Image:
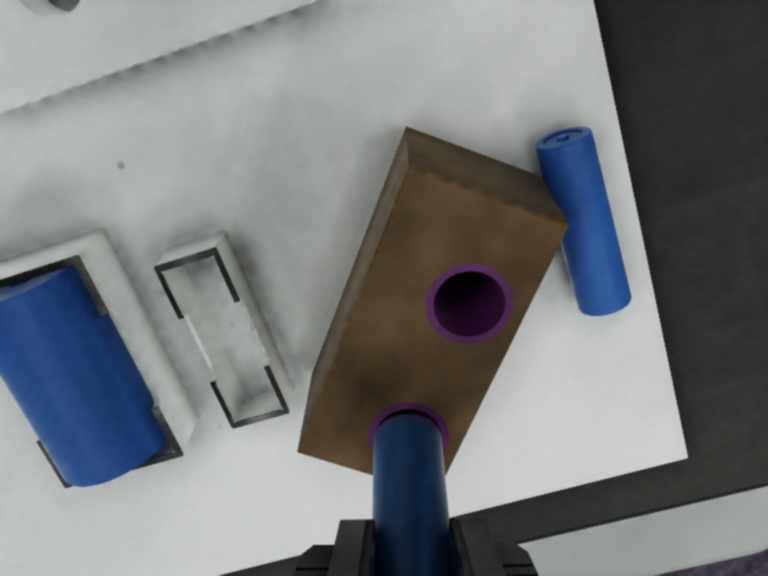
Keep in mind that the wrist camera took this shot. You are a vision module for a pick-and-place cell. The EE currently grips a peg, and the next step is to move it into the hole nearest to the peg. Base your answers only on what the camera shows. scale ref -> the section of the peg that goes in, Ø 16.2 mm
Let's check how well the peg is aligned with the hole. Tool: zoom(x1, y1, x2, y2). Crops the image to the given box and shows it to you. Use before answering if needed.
zoom(240, 186, 630, 576)
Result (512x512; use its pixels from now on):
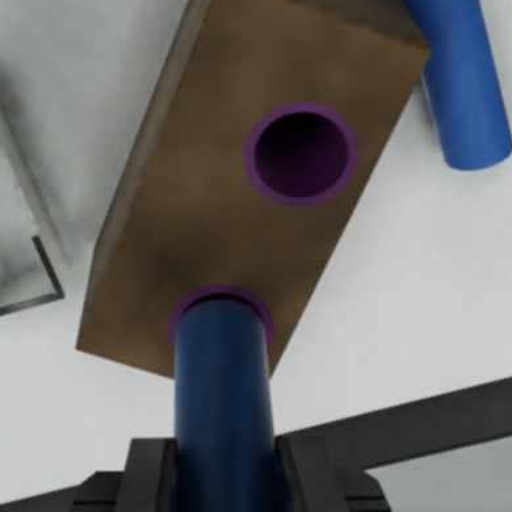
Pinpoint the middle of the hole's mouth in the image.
[221, 329]
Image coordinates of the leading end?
[220, 333]
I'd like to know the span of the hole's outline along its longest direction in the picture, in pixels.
87
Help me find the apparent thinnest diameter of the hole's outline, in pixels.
72
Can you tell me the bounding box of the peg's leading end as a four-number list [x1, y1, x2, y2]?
[175, 297, 264, 367]
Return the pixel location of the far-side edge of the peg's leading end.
[220, 367]
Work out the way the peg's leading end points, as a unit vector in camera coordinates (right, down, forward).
[0.00, -0.47, 0.88]
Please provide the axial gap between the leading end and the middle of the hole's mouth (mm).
12
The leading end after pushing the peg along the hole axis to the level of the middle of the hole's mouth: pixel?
[219, 297]
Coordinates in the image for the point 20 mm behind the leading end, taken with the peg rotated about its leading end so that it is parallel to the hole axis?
[221, 405]
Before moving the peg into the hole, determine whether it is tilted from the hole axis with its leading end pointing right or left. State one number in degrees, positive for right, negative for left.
-1
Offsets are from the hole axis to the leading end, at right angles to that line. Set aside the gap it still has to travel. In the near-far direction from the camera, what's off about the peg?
It's too near the camera.
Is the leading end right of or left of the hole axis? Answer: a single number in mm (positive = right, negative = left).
0
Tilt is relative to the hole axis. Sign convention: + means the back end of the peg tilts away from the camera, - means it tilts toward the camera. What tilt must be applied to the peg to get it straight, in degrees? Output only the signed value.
-4
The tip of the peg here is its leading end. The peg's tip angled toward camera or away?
toward
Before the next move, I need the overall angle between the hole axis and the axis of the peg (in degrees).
4
